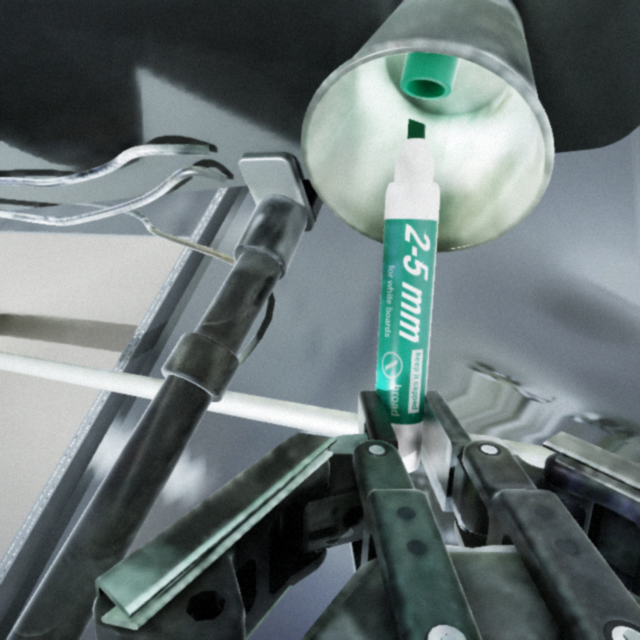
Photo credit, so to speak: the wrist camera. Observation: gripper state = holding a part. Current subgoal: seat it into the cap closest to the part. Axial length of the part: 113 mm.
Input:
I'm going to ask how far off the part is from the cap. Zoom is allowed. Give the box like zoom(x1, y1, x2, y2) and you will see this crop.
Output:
zoom(340, 30, 520, 210)
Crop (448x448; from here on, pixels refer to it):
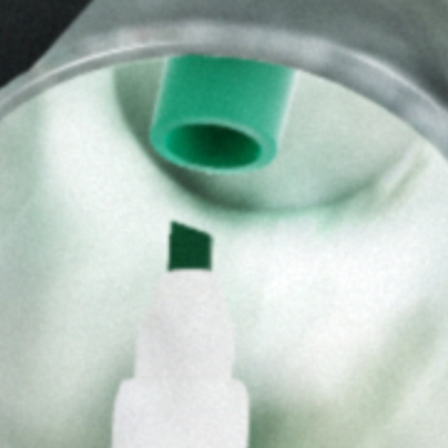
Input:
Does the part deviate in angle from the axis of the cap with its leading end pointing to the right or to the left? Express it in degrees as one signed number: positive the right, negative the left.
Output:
-9
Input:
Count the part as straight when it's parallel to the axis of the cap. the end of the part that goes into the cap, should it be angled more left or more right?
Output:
right
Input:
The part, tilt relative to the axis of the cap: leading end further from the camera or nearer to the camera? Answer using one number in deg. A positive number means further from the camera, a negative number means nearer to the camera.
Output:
-7
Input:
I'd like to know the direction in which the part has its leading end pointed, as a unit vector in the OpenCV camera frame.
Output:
[0.03, -0.99, -0.15]
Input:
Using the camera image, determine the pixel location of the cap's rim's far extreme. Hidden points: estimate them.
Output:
(207, 167)
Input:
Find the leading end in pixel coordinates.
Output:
(187, 220)
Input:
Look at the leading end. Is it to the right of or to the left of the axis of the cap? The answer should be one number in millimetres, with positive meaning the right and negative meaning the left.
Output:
-1.1
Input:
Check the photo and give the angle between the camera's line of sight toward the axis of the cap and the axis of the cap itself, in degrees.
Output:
66°
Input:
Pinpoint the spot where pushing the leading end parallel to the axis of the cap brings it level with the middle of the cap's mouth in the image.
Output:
(207, 128)
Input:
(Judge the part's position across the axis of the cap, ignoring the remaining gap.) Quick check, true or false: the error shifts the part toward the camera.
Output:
True
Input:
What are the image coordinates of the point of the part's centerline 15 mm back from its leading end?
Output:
(179, 345)
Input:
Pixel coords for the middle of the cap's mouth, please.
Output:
(212, 146)
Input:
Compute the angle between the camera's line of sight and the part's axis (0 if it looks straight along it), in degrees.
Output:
76°
